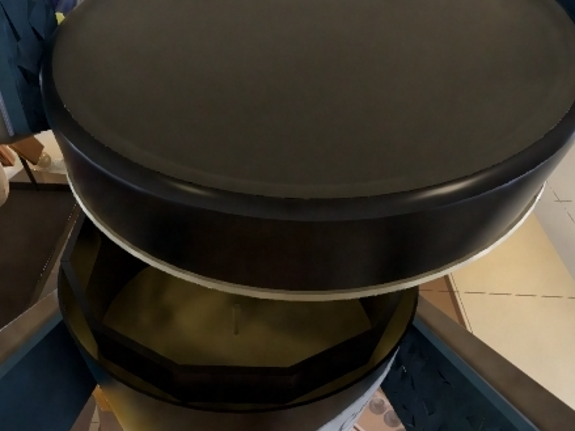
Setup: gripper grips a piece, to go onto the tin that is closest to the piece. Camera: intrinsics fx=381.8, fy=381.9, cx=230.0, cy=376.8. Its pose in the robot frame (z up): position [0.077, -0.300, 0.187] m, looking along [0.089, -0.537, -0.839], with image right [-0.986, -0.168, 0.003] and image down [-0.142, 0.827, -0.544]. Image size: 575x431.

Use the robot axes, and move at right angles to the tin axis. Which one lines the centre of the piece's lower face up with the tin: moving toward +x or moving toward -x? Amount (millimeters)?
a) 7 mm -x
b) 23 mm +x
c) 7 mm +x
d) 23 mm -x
c
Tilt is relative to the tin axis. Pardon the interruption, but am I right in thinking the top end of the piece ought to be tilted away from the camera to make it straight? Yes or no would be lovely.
Yes
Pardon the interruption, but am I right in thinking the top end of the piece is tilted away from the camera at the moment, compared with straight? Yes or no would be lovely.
No
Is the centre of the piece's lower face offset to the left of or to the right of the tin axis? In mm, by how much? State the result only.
8 mm right
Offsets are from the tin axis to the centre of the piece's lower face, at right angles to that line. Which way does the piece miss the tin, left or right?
right
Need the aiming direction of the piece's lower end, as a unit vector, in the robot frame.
[-0.02, -0.12, -0.99]
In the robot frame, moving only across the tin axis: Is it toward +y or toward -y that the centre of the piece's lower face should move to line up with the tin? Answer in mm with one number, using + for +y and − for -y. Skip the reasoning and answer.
8
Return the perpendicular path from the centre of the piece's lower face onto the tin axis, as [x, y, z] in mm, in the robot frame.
[7.1, 7.6, 0.0]
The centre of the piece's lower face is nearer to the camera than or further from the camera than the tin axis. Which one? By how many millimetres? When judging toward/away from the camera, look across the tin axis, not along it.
7 mm further
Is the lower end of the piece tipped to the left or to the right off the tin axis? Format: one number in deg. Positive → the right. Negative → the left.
2
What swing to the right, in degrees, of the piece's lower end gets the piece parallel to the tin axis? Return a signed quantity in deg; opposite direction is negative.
-2
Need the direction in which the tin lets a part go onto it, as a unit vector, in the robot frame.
[0.00, 0.00, -1.00]
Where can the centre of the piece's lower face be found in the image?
[295, 116]
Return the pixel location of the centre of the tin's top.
[237, 234]
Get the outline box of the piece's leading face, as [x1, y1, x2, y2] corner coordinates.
[66, 7, 545, 301]
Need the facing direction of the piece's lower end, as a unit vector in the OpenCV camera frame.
[0.04, 0.44, 0.90]
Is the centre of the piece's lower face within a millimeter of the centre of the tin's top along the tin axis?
no
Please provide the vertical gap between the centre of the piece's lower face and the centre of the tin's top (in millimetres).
16
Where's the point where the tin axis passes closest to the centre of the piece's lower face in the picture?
[239, 137]
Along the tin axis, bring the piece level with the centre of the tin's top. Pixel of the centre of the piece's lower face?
[282, 212]
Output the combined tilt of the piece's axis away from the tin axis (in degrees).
7
